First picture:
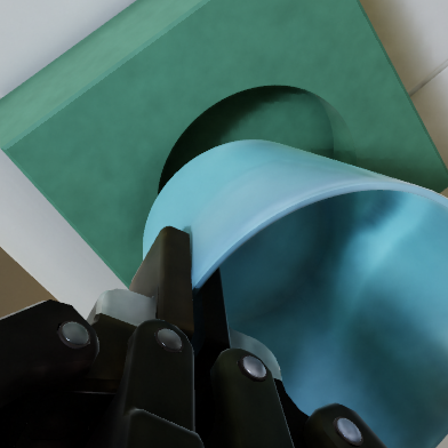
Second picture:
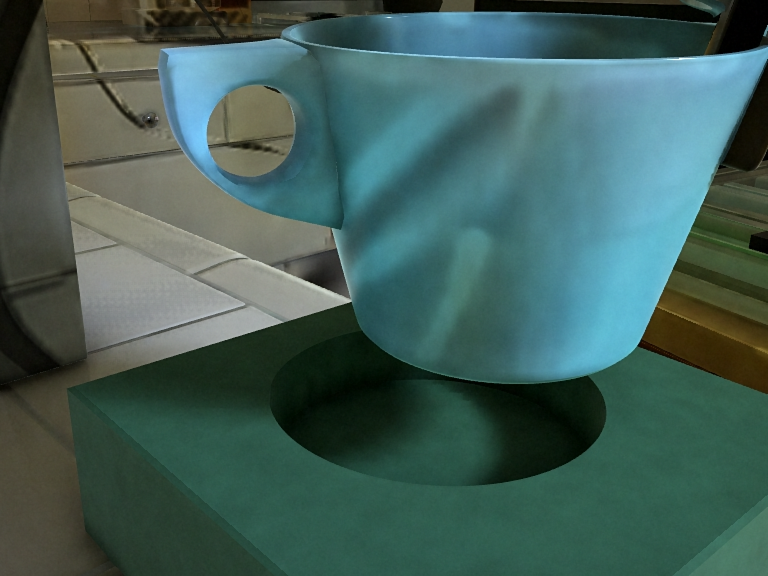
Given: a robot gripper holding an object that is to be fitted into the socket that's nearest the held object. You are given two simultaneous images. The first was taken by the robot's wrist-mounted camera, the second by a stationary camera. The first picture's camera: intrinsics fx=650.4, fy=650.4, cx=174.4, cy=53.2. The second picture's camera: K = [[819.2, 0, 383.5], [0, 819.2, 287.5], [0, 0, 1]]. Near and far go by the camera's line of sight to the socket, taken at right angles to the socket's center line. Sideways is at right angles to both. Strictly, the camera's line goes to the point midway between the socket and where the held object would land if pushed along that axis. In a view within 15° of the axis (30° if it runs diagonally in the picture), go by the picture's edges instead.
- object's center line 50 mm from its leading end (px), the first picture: (309, 323)
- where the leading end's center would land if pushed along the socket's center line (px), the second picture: (491, 375)
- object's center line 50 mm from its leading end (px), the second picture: (510, 106)

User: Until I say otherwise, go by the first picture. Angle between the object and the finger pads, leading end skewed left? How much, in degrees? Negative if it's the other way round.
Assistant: 14
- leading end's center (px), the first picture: (237, 229)

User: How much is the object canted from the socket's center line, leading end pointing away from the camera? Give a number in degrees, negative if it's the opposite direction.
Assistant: 1

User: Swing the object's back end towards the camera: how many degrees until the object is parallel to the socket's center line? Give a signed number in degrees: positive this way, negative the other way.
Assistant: -1
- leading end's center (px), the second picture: (496, 318)
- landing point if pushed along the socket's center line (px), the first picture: (221, 206)

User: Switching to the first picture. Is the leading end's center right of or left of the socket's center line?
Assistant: left

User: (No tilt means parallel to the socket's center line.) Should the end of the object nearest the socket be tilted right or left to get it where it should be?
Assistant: right
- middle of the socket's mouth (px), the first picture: (261, 186)
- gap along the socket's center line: 15 mm
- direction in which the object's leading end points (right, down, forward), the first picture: [-0.30, -0.25, 0.92]
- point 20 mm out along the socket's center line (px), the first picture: (285, 214)
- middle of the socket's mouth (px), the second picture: (436, 390)

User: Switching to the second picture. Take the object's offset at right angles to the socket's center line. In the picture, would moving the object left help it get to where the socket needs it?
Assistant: Yes

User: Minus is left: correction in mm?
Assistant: -13 mm
